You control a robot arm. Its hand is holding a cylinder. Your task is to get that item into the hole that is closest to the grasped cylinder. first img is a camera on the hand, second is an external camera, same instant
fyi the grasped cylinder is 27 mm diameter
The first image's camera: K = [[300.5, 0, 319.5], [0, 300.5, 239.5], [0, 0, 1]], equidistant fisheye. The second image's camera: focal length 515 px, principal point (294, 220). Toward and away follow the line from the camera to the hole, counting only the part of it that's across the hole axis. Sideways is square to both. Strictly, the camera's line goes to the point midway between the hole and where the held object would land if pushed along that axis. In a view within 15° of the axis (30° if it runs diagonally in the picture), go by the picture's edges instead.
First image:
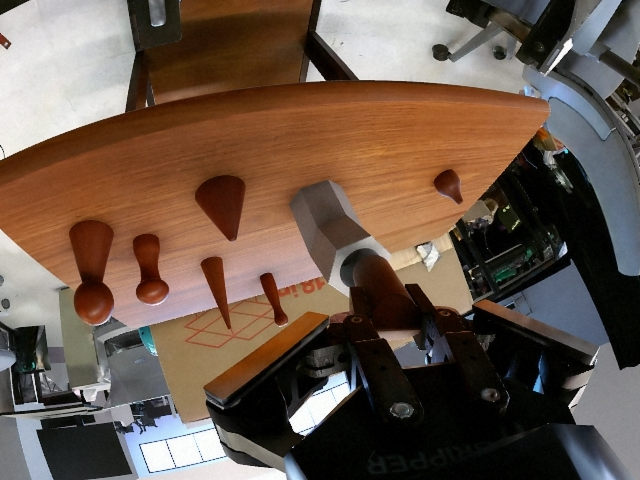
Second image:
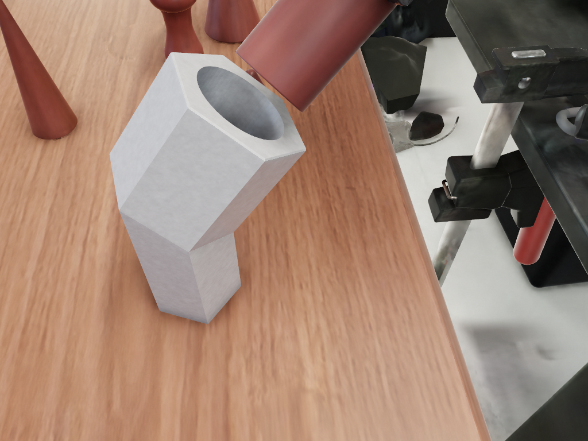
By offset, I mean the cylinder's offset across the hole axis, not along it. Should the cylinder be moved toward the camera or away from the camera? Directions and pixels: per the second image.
away from the camera

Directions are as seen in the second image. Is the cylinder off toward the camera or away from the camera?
toward the camera

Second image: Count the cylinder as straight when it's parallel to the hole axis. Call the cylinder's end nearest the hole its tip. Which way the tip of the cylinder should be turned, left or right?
It should be turned to the right.

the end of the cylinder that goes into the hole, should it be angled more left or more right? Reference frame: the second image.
right

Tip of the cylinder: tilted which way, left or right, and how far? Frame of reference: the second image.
3° to the left

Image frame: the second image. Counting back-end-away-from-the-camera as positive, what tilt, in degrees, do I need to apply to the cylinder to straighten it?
-21 degrees

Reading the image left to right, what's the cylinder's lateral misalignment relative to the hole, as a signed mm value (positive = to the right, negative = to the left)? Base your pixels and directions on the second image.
+3.0 mm

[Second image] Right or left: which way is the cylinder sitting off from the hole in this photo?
right
